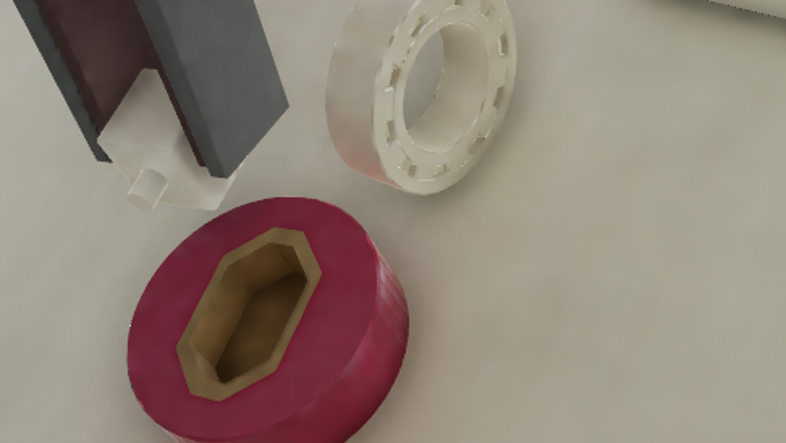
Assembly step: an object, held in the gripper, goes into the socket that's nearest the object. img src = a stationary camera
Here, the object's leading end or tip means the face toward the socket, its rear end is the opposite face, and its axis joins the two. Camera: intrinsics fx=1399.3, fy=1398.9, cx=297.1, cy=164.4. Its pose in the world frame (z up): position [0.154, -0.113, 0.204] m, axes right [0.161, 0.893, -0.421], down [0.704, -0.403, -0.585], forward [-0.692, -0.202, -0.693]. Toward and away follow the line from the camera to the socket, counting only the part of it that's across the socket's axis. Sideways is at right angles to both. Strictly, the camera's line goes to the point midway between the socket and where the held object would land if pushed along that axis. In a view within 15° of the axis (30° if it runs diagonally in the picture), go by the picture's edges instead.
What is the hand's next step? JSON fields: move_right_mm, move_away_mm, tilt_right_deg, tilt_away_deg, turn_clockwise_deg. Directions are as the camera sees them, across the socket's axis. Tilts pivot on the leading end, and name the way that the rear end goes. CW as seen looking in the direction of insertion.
{"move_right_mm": -9.8, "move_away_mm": -9.6, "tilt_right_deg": -2, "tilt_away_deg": -2, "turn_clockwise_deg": 0}
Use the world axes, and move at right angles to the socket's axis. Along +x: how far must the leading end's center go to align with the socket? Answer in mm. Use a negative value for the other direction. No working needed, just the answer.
+12.6
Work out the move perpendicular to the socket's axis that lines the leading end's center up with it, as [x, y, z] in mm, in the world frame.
[12.6, -5.4, 0.0]
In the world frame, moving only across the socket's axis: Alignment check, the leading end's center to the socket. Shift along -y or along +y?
-y
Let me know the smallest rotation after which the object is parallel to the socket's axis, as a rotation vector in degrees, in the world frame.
[1, 2, 0]
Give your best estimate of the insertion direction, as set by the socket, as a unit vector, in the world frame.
[0.00, 0.00, -1.00]
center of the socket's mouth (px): [248, 310]
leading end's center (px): [201, 169]
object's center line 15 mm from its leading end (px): [161, 114]
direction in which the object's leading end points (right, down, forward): [0.40, 0.62, 0.67]
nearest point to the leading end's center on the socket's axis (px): [181, 234]
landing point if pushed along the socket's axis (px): [264, 248]
